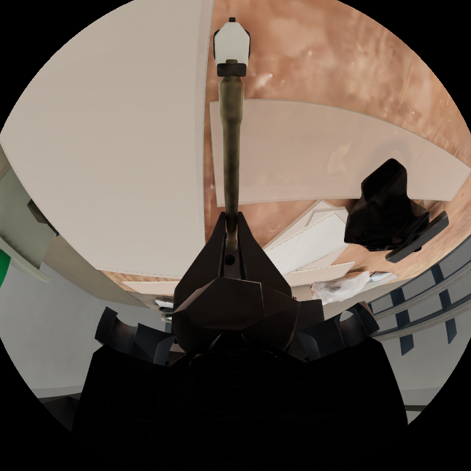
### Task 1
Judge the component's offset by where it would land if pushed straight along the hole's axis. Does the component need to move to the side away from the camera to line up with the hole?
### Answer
No
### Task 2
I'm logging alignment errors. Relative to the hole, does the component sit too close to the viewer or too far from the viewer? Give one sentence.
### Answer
It sits too far from the viewer.
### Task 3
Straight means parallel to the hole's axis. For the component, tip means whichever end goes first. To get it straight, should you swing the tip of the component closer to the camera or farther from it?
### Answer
farther
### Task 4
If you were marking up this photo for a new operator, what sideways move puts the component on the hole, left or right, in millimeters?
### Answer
Left, 2.3 mm
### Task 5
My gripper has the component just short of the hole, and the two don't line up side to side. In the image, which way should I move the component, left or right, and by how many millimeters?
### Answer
Left, 2.3 mm
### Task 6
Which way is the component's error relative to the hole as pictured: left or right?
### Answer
Right
